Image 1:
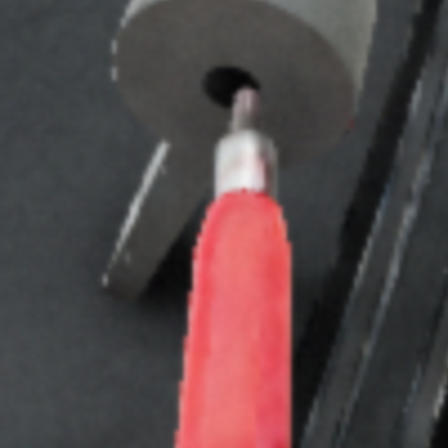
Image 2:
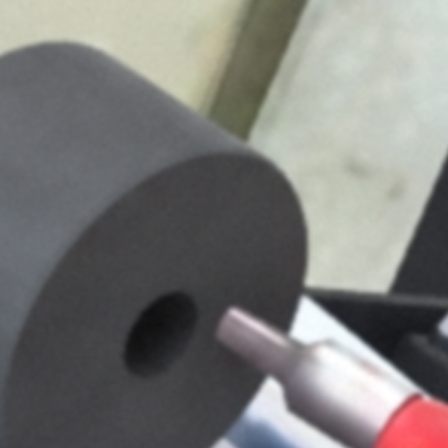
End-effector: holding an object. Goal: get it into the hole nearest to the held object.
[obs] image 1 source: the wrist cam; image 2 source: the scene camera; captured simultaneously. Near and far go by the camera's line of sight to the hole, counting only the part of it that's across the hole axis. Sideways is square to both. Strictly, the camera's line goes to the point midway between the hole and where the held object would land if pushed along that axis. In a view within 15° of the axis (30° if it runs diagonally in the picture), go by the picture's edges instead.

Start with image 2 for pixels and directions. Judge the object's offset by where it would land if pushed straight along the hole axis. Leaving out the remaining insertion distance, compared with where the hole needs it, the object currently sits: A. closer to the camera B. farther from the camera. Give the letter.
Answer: B

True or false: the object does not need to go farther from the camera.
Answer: True

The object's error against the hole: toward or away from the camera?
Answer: Away

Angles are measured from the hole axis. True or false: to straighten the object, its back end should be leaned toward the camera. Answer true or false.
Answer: true

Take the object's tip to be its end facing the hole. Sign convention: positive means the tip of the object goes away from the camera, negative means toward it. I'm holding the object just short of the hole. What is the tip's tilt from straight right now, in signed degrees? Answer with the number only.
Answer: -10

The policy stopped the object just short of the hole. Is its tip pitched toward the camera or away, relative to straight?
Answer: Its tip is pitched toward the camera.

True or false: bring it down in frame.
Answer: True
